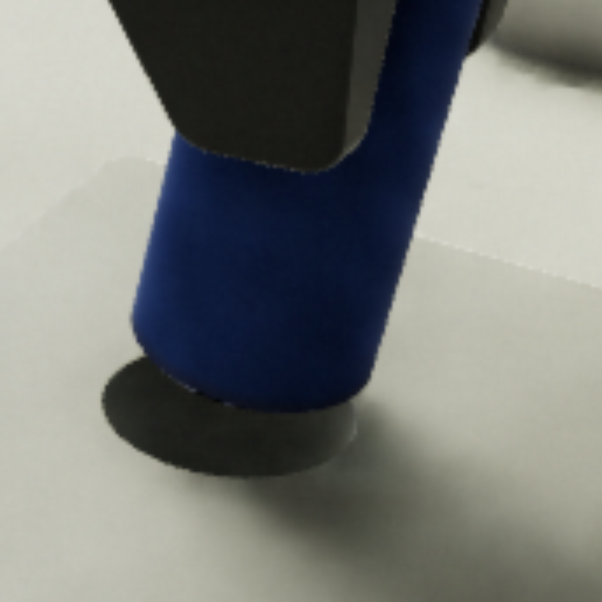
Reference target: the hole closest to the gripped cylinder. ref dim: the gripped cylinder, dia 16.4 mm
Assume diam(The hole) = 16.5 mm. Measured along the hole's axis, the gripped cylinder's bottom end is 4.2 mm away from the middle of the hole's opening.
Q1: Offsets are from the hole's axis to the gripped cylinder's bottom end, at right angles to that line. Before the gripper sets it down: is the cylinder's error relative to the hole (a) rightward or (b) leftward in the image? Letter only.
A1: a
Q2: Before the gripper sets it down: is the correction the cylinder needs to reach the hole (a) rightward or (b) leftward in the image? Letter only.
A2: b
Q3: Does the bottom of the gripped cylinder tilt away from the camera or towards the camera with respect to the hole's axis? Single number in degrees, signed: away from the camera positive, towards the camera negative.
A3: 3.1
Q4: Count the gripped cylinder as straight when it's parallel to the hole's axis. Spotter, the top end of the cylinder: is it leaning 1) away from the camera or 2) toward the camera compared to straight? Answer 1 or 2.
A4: 2
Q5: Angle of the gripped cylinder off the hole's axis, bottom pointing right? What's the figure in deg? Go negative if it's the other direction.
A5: -7.4
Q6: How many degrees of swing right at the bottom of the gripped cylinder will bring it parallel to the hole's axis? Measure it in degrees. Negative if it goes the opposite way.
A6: 7.4
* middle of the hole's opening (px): [229, 407]
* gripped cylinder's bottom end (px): [250, 345]
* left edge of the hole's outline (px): [103, 394]
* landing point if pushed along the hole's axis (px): [244, 398]
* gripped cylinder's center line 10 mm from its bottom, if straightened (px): [264, 211]
